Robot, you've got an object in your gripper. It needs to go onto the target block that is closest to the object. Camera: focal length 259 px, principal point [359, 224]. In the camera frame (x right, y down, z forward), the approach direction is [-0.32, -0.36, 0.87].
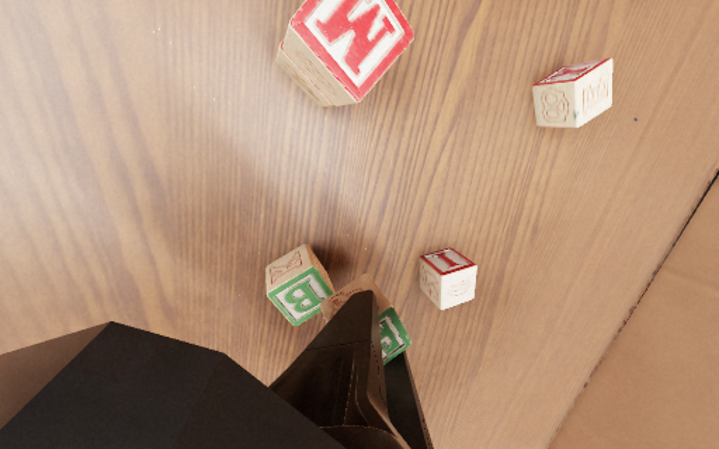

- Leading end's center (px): [354, 305]
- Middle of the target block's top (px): [304, 297]
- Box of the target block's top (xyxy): [264, 264, 339, 328]
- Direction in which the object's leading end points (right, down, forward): [-0.36, -0.33, 0.87]
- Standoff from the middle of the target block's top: 11 mm
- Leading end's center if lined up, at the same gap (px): [307, 311]
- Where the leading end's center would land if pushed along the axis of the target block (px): [348, 292]
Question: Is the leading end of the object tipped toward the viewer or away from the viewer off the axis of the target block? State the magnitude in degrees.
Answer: Away, 1°
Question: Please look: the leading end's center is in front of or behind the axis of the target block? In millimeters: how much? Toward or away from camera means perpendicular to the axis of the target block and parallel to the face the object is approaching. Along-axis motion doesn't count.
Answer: Behind, 9 mm
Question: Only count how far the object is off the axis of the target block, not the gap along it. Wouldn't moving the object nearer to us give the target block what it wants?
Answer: Yes
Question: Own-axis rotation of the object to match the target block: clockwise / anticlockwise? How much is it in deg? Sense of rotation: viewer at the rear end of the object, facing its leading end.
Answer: 0°
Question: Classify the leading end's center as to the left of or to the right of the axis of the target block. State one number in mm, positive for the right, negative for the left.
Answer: 24
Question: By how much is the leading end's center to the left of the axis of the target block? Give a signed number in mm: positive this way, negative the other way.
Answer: -24
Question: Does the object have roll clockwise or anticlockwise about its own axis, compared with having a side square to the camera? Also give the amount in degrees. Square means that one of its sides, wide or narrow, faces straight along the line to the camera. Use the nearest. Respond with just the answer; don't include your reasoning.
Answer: Anticlockwise, 2°
